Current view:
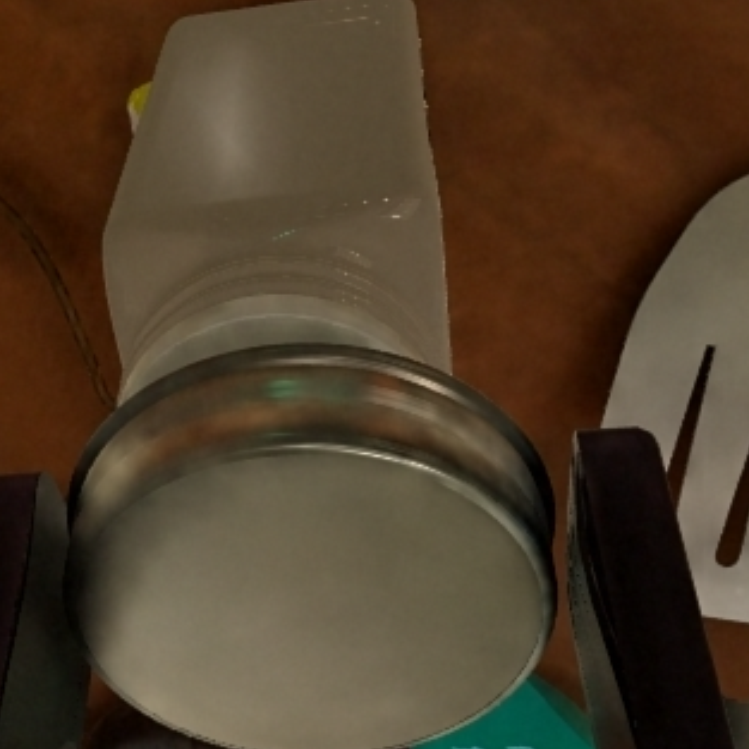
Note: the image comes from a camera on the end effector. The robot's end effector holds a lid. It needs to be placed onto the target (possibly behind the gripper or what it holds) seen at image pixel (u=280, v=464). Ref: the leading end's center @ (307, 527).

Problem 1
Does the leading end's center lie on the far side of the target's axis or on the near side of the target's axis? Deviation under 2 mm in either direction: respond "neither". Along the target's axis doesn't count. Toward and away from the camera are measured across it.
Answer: near side

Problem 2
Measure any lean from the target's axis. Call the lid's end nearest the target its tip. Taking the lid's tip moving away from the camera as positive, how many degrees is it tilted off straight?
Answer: -8°

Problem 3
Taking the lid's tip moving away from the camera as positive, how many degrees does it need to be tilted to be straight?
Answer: 8°

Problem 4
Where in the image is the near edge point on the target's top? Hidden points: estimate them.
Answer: (283, 316)

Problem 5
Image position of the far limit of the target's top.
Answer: (276, 592)

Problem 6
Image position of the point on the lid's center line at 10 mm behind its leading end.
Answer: (306, 611)

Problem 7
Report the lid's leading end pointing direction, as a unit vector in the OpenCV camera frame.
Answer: [0.06, -0.68, 0.73]

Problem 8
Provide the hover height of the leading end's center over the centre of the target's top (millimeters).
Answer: 28.0 mm

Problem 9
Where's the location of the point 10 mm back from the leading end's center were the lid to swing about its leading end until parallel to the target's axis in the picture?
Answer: (306, 600)

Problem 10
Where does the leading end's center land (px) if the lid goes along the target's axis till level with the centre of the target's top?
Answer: (310, 365)
